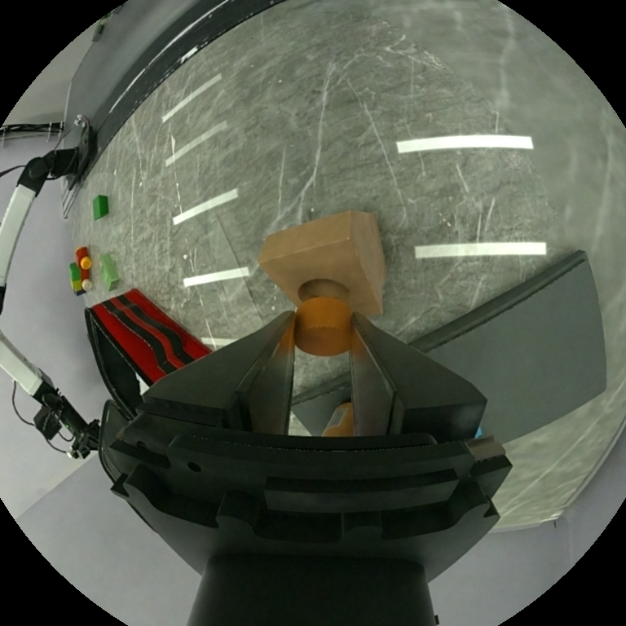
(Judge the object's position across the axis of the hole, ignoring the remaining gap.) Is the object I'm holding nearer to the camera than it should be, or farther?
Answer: It's nearer than it should be.
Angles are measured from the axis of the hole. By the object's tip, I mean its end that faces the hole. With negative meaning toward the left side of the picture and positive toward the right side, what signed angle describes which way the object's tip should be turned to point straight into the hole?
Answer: +4.2°
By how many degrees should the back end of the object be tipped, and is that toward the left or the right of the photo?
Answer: 4.2°, toward the left.
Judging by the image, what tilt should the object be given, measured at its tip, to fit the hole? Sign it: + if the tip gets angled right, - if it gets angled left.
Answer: 4.2°
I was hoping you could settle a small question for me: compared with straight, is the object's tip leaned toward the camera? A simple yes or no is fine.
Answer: No
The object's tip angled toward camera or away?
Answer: away
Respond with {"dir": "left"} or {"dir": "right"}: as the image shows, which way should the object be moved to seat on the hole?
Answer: {"dir": "left"}
